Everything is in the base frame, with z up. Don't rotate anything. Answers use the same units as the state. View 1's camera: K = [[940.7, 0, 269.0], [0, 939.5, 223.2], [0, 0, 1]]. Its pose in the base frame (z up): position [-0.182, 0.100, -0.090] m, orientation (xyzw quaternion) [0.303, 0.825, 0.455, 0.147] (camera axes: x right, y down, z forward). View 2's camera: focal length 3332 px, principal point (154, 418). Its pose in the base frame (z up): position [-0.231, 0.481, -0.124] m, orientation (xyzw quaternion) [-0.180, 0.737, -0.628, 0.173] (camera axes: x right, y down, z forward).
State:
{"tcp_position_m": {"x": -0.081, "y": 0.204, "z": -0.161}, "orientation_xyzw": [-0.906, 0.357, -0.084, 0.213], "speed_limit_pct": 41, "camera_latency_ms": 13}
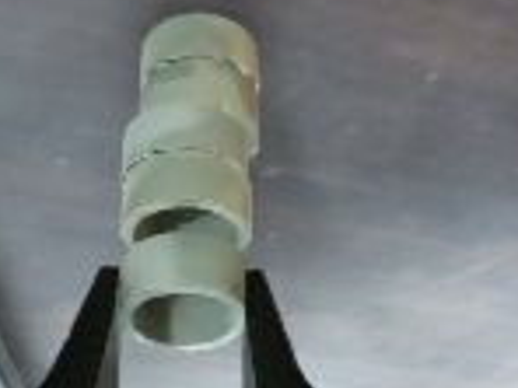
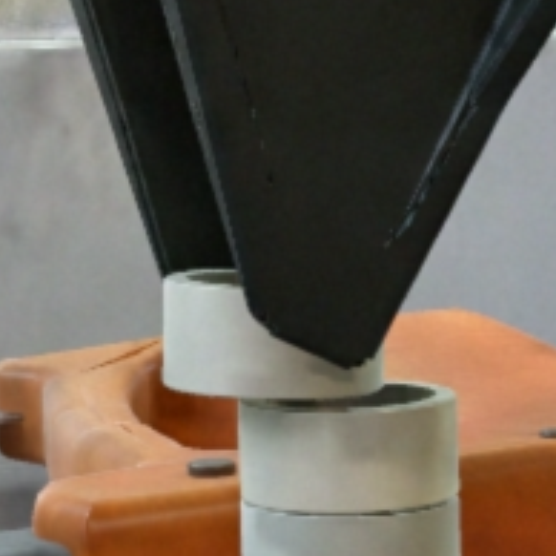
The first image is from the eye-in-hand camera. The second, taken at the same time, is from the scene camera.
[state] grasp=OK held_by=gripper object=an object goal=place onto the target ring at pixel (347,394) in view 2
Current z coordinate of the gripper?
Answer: -0.161
